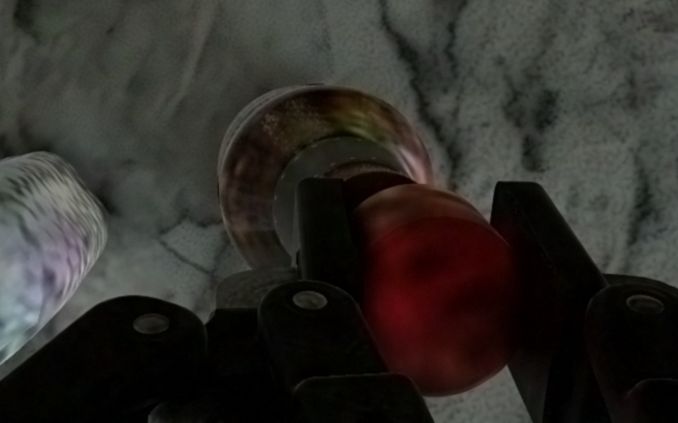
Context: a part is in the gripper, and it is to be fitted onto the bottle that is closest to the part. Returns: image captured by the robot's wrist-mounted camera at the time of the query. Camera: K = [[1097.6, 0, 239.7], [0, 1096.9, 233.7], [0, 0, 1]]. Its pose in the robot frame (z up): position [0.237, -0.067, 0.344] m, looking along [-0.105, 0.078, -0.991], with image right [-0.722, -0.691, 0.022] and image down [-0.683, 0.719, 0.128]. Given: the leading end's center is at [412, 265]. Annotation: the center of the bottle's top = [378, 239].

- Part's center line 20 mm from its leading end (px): [439, 304]
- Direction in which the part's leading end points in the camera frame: [-0.03, -0.23, 0.97]
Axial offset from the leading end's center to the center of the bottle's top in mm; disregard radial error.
Hard to tell when looking along the axis: roughly 0 to 6 mm. A side view would help.
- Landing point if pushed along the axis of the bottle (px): [408, 262]
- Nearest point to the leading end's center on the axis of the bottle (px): [381, 242]
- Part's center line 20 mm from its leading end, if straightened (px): [438, 289]
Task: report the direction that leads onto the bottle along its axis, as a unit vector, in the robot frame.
[0.00, 0.00, -1.00]
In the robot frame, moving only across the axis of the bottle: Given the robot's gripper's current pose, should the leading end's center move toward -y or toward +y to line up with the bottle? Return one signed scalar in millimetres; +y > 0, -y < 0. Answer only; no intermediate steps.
1
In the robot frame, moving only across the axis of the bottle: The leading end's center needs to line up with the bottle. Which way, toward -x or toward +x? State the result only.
+x
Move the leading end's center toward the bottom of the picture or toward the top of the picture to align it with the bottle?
Up
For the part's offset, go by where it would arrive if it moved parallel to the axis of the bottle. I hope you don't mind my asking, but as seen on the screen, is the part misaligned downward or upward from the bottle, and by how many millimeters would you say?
Downward, 4 mm
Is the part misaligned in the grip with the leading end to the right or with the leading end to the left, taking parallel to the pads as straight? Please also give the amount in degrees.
Left, 1 degree
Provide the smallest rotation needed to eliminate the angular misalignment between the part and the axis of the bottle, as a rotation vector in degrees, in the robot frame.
[4, 5, 0]
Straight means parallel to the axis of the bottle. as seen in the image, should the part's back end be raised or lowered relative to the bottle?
it should be raised.
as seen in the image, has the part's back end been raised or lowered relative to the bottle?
it's been lowered.
